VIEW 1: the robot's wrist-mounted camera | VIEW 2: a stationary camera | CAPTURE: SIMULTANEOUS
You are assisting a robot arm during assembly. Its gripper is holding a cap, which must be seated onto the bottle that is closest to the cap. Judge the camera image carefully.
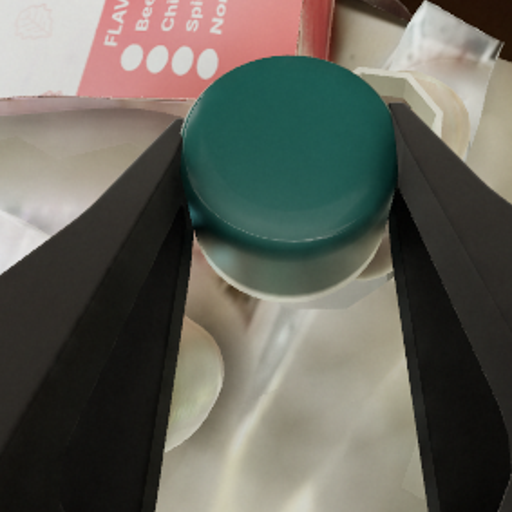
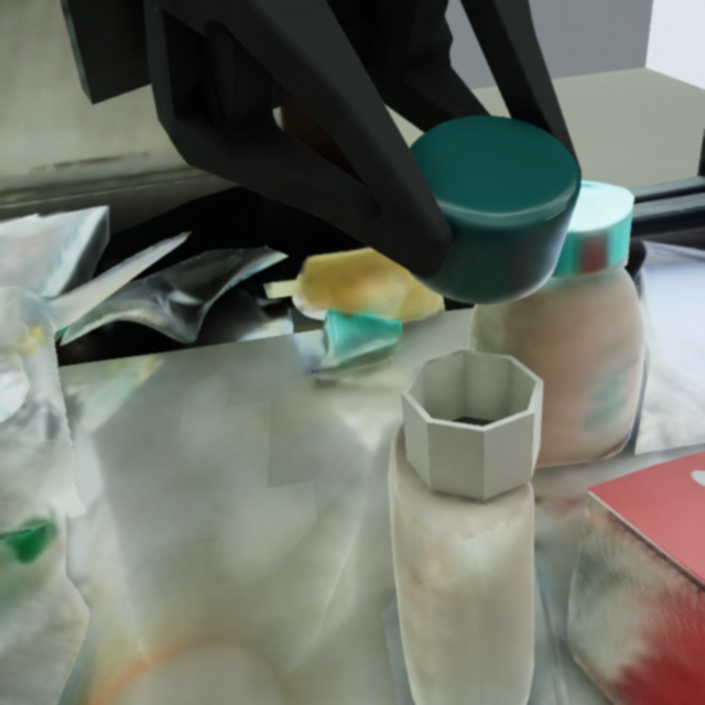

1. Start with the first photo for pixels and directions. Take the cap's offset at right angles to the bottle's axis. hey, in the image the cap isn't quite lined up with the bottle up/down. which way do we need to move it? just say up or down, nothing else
up

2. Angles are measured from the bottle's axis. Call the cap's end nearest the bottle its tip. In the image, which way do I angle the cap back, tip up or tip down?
Tip up

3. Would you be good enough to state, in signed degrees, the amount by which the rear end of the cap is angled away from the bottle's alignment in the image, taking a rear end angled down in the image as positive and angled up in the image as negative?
-21°

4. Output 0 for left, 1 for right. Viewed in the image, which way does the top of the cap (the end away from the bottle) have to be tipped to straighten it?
0

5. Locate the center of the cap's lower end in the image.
(289, 201)

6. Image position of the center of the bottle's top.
(377, 129)

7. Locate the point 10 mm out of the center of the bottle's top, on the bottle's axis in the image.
(376, 119)

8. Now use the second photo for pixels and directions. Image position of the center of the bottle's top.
(472, 386)

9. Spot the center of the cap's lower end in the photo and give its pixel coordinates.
(477, 244)

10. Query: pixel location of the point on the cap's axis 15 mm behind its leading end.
(487, 192)

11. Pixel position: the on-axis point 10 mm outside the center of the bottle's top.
(471, 347)

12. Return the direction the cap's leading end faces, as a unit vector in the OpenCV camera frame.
[0.01, 0.60, 0.80]

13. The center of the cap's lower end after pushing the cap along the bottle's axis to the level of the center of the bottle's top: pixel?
(477, 329)

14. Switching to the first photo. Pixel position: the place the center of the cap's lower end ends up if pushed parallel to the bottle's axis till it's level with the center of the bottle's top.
(303, 211)
